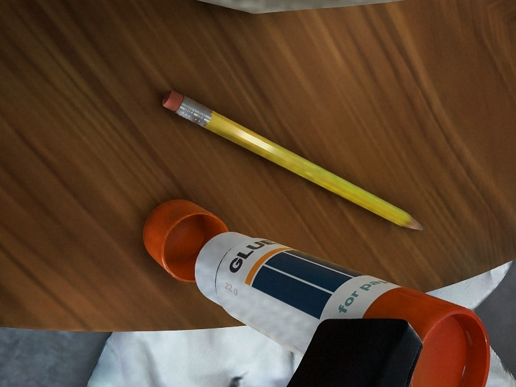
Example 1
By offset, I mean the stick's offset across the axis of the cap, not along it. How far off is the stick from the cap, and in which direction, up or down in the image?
1 mm down

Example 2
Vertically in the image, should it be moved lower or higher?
Higher

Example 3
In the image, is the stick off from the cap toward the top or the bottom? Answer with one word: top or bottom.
bottom

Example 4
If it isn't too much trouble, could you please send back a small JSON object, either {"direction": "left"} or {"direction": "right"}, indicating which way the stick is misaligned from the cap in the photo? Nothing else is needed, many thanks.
{"direction": "right"}

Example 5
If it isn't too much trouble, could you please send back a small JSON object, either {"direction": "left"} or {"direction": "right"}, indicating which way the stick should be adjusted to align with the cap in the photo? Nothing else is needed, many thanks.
{"direction": "left"}

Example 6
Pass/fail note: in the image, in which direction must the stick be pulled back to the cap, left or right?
Left

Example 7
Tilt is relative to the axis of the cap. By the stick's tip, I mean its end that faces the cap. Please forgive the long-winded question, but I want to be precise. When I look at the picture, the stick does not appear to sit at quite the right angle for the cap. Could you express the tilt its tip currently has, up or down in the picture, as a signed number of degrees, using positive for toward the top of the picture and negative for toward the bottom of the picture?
-5.1°

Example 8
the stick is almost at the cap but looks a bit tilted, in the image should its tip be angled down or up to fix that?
its tip should be angled up.

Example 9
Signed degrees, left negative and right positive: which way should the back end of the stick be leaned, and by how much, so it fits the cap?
-4.4°

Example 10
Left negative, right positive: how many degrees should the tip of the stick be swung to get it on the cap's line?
4.4°

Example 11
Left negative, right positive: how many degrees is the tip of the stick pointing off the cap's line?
-4.4°
